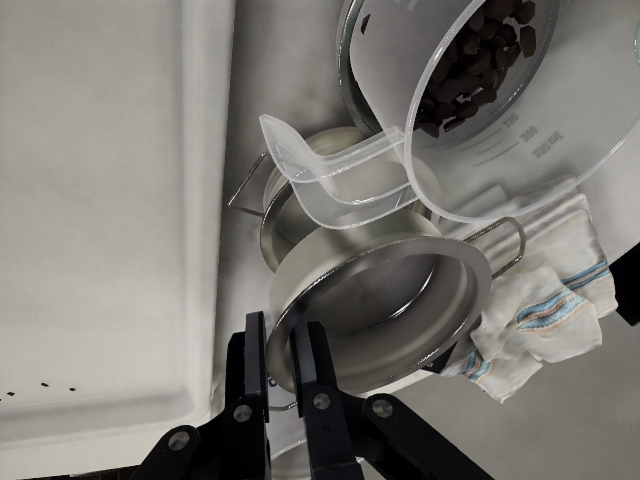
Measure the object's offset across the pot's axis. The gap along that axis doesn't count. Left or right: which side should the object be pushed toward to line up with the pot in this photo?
right
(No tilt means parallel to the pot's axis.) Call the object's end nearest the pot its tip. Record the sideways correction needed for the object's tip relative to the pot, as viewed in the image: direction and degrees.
Right, 4.8°
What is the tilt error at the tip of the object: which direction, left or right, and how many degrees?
Left, 4.8°
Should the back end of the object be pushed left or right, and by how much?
Left, 4.8°
